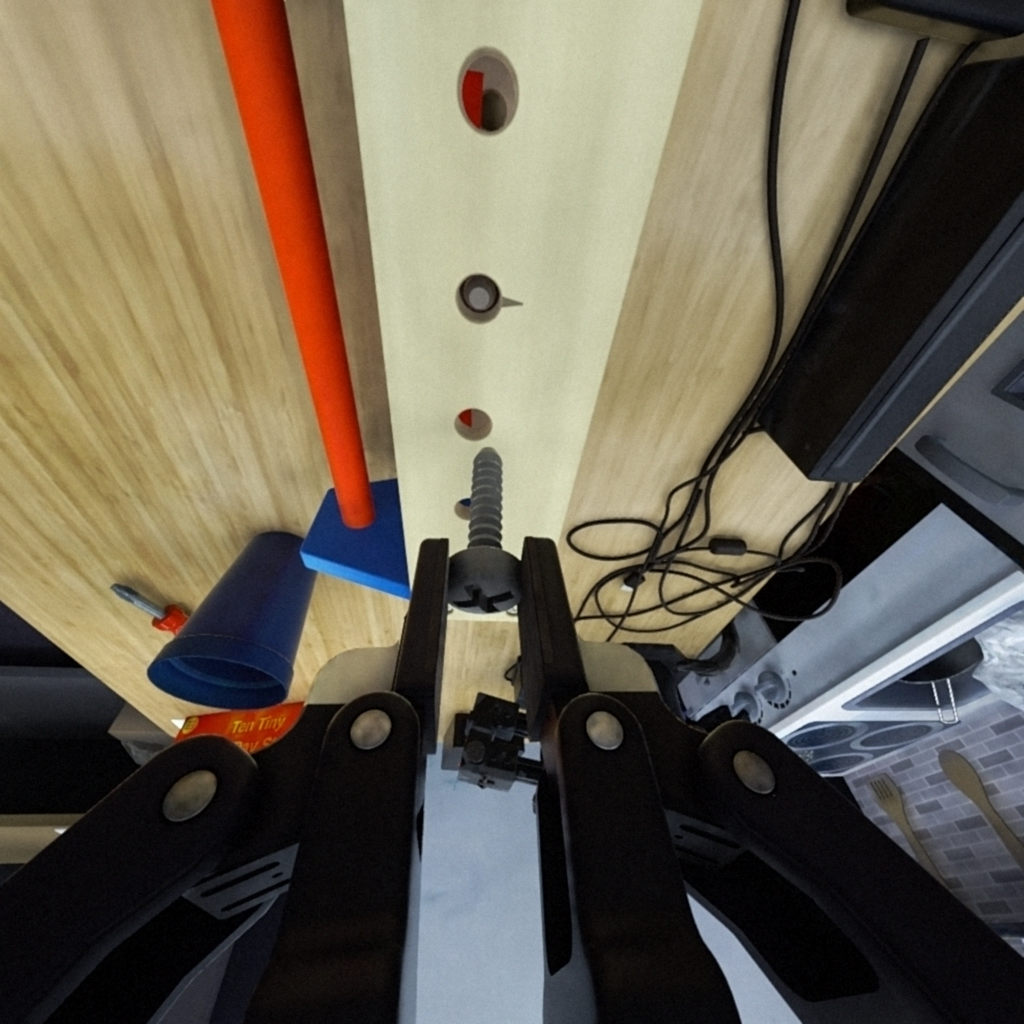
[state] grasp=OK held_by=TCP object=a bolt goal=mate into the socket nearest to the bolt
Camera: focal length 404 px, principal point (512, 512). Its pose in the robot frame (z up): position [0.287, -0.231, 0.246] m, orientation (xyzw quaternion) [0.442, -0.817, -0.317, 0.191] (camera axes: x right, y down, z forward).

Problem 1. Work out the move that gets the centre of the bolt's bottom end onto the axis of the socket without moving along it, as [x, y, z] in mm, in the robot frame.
[1.8, 5.2, 0.0]
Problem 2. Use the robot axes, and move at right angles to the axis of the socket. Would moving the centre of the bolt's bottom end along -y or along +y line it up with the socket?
+y
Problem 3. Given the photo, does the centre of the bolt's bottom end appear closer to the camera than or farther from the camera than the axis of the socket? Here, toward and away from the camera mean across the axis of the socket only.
Closer
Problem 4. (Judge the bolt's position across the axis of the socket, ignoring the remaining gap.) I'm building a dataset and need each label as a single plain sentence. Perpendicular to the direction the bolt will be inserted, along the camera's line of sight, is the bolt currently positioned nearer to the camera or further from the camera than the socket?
It is positioned nearer to the camera.
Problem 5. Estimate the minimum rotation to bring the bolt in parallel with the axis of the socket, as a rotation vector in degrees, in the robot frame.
[5, 6, 0]
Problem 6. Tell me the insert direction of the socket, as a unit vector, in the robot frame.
[0.00, 0.00, -1.00]
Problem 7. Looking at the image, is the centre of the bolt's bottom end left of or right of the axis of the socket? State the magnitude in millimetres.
5.2 mm right
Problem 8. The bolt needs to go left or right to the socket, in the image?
Left
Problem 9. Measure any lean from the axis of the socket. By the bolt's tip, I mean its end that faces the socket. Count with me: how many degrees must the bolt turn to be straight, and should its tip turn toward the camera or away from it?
7 degrees, away from the camera.
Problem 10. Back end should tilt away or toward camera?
toward
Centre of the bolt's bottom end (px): (488, 453)
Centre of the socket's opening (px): (473, 425)
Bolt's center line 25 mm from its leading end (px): (485, 516)
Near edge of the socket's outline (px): (474, 409)
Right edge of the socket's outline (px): (491, 426)
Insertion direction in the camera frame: [-0.03, -0.69, 0.73]
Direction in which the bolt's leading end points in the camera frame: [-0.01, -0.77, 0.63]
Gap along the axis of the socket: 18.7 mm
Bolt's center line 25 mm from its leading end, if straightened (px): (487, 507)
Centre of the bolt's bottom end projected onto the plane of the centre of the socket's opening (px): (488, 421)
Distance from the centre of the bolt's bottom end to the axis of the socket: 5.5 mm
